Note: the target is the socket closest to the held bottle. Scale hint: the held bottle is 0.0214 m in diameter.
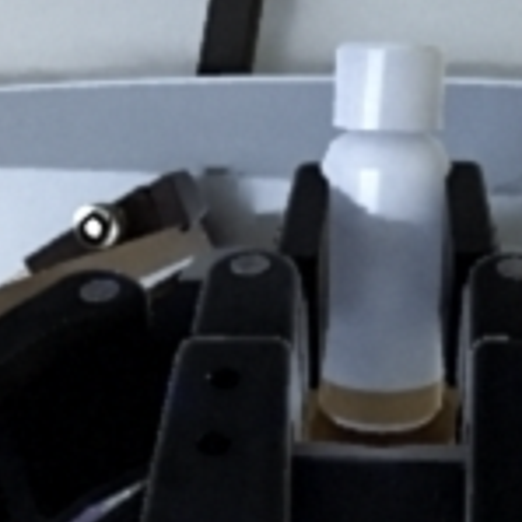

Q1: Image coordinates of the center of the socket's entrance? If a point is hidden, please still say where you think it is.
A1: (382, 424)
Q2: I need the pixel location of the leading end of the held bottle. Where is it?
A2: (379, 412)
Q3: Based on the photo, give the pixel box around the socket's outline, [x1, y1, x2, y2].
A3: [307, 384, 458, 470]
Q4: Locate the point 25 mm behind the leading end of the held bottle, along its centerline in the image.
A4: (383, 273)
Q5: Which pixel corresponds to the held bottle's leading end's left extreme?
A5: (321, 411)
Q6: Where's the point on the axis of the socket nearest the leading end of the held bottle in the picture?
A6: (381, 413)
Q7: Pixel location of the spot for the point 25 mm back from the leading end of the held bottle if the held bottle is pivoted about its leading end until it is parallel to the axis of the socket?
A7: (366, 283)
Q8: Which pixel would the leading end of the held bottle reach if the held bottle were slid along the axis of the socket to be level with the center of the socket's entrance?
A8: (381, 422)
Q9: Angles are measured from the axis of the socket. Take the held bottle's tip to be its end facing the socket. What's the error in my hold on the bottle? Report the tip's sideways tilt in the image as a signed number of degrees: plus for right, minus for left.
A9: -7.2°
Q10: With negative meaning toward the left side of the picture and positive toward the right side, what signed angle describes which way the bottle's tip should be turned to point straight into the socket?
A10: +7.2°
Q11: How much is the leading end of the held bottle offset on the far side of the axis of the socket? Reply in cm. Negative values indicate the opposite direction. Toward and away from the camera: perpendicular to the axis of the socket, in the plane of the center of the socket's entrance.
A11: 0.1
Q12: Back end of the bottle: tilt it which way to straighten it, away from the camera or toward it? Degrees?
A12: Toward the camera, 11.5°
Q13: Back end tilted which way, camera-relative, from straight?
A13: Away from the camera.
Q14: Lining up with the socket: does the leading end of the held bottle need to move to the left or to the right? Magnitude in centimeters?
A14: 0.0 cm
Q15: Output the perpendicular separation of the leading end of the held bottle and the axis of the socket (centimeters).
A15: 0.1
